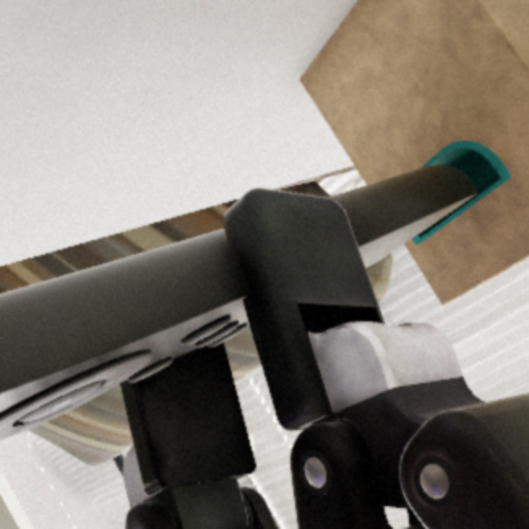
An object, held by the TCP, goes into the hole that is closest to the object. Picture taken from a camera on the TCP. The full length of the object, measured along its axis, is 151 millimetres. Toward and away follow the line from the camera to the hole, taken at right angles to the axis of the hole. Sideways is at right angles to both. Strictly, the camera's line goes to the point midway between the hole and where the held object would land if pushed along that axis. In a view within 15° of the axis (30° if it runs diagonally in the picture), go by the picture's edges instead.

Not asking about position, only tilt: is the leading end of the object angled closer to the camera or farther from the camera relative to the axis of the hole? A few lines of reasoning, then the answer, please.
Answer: If it were straight, the object would be seen about 48° from end-on
It's seen about 30° from end-on
Its tail end leans 48 - 30 = 18° closer to the camera, so its leading end points farther from the camera
Answer: Farther
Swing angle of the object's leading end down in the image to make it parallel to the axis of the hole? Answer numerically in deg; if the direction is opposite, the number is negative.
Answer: -3
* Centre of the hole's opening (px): [443, 188]
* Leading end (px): [412, 207]
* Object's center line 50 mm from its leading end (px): [296, 253]
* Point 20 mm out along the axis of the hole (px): [393, 214]
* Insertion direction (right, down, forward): [0.76, -0.32, 0.57]
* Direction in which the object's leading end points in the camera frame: [0.60, -0.14, 0.79]
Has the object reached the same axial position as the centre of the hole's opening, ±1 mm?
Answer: No
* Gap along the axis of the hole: 12.6 mm
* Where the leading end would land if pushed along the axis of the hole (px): [443, 190]
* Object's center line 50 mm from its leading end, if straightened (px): [261, 286]
